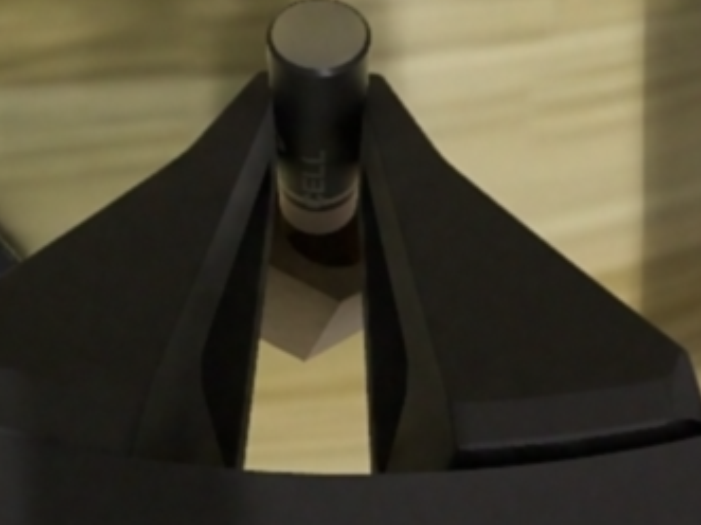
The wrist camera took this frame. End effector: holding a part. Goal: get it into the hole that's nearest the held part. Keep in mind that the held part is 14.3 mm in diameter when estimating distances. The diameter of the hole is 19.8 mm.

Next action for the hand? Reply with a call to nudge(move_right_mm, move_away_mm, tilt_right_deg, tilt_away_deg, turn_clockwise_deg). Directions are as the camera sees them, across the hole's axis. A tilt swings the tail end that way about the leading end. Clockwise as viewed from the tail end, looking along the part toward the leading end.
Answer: nudge(3.8, -1.9, 10, 8, 0)
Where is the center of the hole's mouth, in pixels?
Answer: x=332, y=221
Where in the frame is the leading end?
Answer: x=318, y=204
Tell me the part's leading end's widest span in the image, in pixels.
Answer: 73
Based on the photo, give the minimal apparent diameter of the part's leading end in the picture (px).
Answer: 63
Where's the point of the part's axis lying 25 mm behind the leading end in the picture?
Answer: x=318, y=134
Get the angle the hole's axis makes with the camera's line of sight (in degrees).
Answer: 32
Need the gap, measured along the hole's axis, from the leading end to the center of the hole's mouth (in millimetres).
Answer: 1
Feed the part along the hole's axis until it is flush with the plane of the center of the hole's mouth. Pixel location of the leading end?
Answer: x=317, y=206
